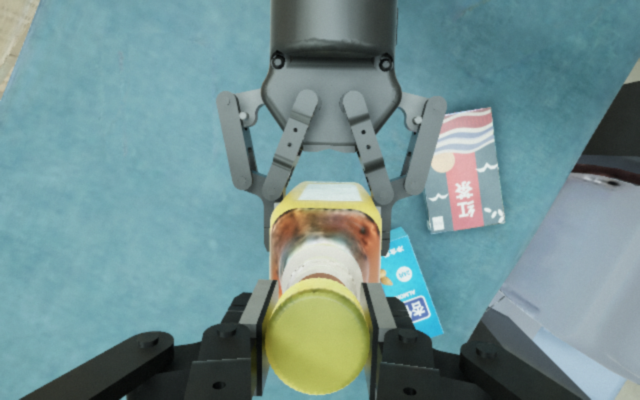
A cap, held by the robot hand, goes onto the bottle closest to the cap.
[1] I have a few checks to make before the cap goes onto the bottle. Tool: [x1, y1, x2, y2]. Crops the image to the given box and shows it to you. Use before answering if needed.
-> [260, 200, 440, 380]
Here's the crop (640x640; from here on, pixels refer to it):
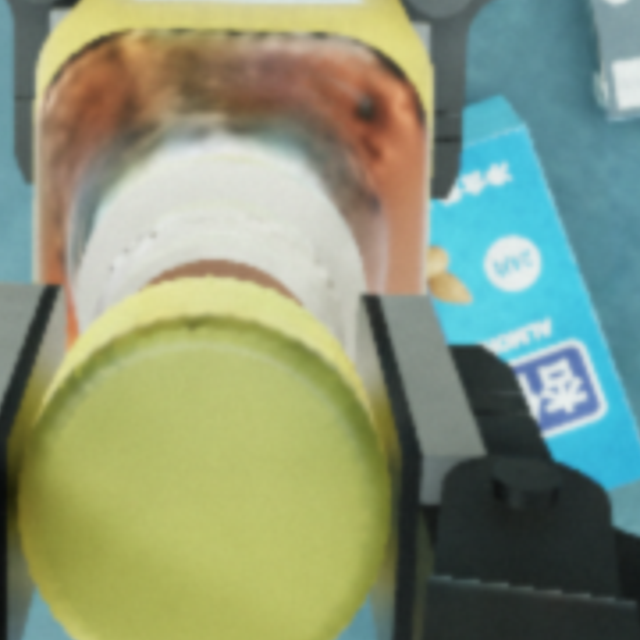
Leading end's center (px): (207, 439)
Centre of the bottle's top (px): (215, 361)
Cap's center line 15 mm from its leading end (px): (204, 487)
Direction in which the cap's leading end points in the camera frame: [0.01, 0.01, 1.00]
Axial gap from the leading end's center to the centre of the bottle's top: 13.7 mm
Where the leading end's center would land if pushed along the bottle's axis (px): (213, 385)
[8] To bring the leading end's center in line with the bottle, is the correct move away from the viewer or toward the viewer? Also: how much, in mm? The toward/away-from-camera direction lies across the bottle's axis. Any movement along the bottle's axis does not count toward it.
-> Toward, 2.5 mm
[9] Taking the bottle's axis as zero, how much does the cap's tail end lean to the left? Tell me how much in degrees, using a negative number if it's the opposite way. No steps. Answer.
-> -1
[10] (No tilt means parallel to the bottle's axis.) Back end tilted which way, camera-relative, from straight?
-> Toward the camera.
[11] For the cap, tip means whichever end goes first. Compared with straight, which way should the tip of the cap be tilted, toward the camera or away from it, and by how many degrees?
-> Toward the camera, 8°
